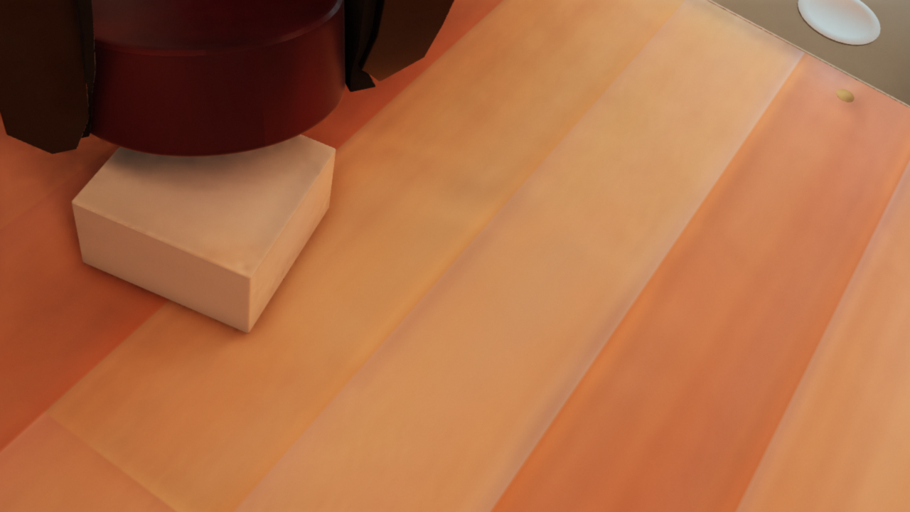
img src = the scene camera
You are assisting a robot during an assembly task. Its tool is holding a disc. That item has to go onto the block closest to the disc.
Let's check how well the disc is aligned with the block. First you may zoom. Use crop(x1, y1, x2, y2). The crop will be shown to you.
crop(60, 0, 540, 480)
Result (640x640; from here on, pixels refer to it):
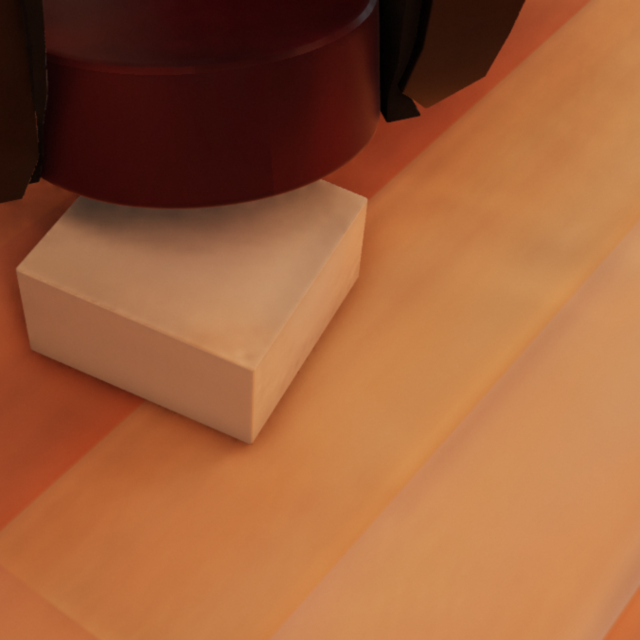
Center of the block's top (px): [200, 231]
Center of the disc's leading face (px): [201, 125]
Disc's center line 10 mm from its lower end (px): [191, 41]
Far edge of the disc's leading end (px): [205, 53]
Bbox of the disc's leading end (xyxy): [16, 53, 380, 214]
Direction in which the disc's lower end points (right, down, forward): [-0.03, 0.82, 0.58]
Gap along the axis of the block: 9.7 mm
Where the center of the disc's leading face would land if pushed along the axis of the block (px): [203, 184]

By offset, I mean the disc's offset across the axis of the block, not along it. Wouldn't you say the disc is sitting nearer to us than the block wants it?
No

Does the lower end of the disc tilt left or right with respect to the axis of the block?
Right

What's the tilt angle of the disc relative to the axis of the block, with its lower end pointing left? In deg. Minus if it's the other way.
-5

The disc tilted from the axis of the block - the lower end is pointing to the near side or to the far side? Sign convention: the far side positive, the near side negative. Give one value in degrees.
-18

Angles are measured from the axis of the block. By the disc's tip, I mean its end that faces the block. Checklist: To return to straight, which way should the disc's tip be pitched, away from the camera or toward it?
The tip should be pitched 18° away from the camera.
